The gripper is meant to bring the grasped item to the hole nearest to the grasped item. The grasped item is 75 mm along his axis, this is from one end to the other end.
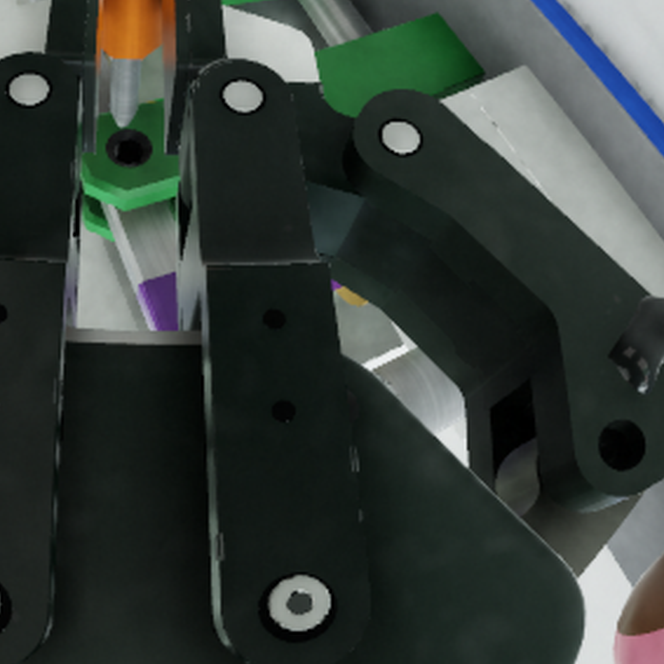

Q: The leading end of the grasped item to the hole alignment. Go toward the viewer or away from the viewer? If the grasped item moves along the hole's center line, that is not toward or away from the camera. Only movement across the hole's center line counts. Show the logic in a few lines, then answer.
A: Leading end at (123, 121), hole at (129, 148)
Gap along the axis ≈ 7.4 mm
Pushed straight in, it lands at (121, 139)
Its miss has a component of 7.9 px away from the viewer
Scale that way ≈ 3.65 px/mm
Offset = 7.9 / 3.65 = 2.2 mm
=> Toward
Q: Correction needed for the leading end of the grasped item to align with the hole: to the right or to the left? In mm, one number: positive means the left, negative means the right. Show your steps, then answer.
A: Leading end at (123, 121), hole at (129, 148)
Gap along the axis ≈ 7.4 mm
Pushed straight in, it lands at (121, 139)
Its miss has a component of 7.9 px to the left
Scale that way ≈ 4.4 px/mm
Offset = 7.9 / 4.4 = 1.8 mm
=> -1.8
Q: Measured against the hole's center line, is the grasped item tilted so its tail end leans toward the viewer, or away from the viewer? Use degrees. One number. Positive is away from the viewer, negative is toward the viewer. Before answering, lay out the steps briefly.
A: If it were straight, the grasped item would be seen about 34° from end-on
It's seen about 31° from end-on
Its tail end leans 34 - 31 = 3° toward the viewer, so its leading end points away from the viewer
=> -3
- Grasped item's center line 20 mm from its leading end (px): (125, 71)
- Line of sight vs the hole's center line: 32°
